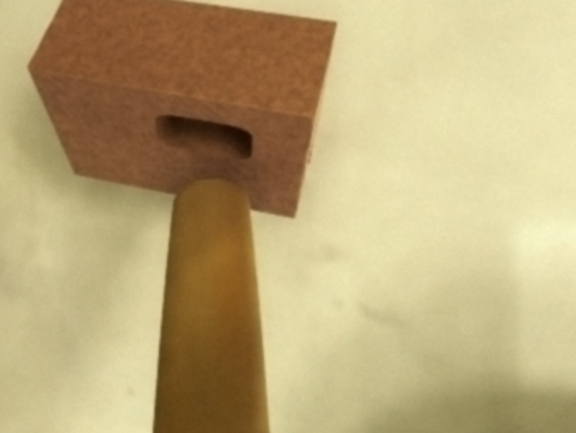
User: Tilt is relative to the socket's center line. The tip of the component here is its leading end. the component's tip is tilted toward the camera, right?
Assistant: no
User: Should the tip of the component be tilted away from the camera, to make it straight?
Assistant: No
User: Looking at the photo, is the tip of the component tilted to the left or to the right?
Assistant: To the left.
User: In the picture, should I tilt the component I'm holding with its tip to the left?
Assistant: No
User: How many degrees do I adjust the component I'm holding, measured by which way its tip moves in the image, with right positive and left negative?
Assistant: 12°
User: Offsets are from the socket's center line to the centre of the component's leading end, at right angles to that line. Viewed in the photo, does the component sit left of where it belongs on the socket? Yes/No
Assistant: No
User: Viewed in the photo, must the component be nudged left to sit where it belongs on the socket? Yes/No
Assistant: Yes
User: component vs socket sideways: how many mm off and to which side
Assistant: 6.5 mm, right
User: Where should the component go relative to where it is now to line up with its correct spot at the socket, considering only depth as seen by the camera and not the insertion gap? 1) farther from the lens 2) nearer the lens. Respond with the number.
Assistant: 2
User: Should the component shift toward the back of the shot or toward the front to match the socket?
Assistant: Toward the front
